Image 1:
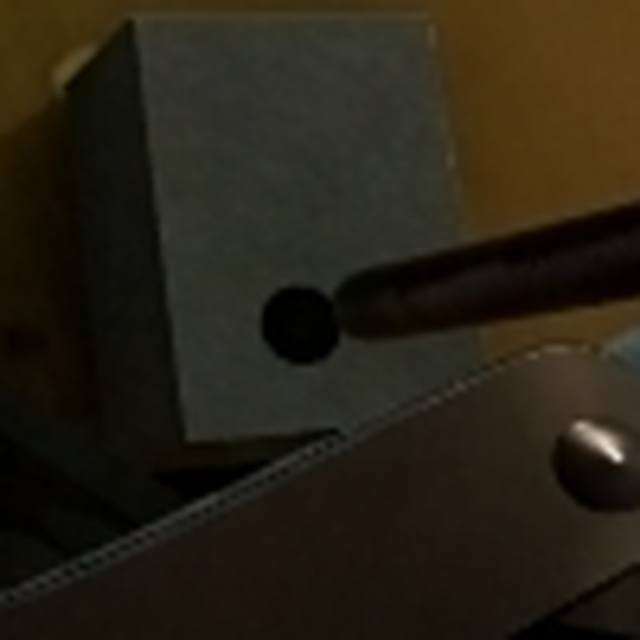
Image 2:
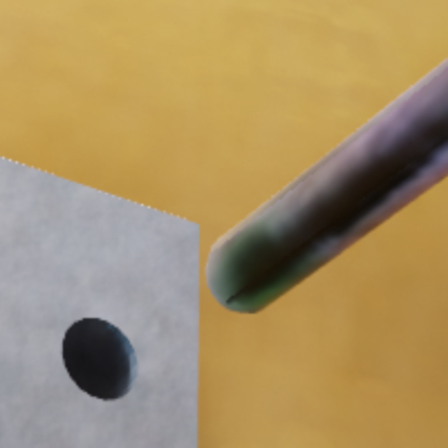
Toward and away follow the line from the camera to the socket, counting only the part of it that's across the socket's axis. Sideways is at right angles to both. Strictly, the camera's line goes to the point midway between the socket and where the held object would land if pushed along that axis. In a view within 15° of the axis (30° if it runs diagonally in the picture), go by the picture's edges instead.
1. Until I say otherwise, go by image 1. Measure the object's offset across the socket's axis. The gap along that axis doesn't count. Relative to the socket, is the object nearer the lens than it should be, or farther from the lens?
Nearer

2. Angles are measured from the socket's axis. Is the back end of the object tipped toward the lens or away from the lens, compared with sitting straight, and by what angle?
Toward the lens, 2°

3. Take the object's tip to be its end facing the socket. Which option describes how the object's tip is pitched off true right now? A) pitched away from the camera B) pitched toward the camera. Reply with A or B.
A

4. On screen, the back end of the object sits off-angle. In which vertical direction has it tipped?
Down

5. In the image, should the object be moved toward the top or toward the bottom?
Top

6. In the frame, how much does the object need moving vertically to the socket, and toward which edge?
1 mm, toward the top edge

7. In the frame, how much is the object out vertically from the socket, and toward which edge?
1 mm, toward the bottom edge
